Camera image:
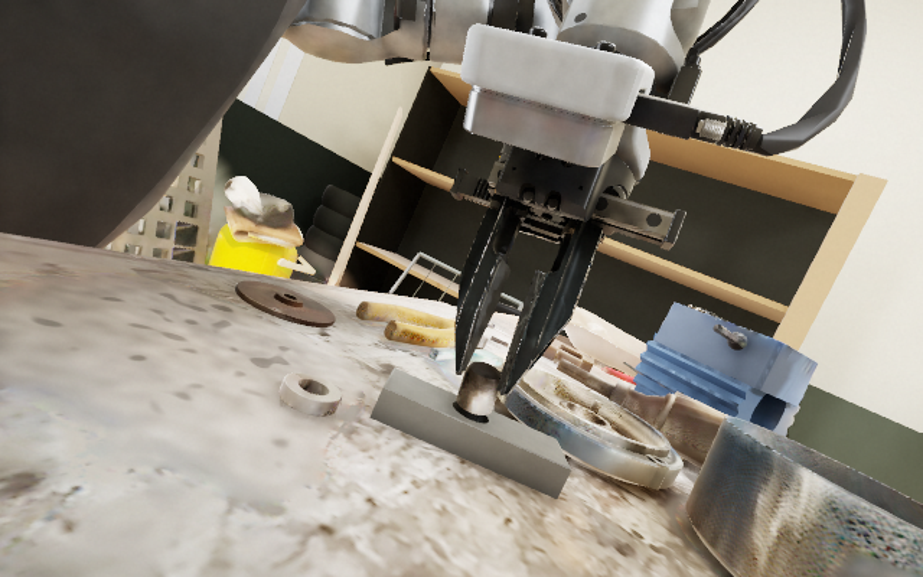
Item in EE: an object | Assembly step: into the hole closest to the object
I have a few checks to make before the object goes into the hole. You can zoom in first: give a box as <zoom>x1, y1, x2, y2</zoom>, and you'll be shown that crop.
<zoom>420, 300, 570, 450</zoom>
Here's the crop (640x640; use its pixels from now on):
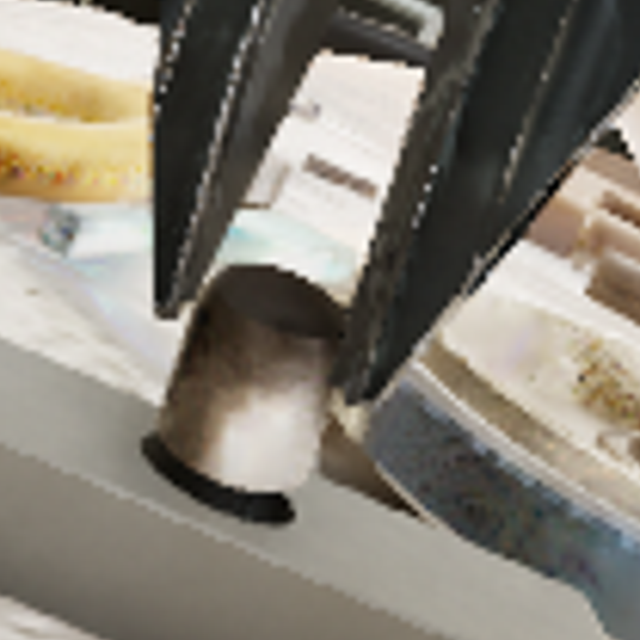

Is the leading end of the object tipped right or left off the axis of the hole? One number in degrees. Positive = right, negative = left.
5

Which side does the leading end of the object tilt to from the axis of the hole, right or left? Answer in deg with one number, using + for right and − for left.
5

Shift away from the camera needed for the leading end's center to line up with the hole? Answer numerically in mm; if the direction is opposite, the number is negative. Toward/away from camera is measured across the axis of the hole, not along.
-1

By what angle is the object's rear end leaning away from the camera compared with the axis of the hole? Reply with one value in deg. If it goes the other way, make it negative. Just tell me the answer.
-10

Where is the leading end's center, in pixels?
(232, 442)

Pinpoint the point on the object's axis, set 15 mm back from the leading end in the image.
(277, 312)

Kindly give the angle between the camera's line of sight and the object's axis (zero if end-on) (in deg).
63°

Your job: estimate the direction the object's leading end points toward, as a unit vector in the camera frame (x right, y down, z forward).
[-0.29, 0.93, 0.24]

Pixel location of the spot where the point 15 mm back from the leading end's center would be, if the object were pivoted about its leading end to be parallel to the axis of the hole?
(294, 311)

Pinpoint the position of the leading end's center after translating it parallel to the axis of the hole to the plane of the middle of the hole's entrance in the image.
(217, 474)
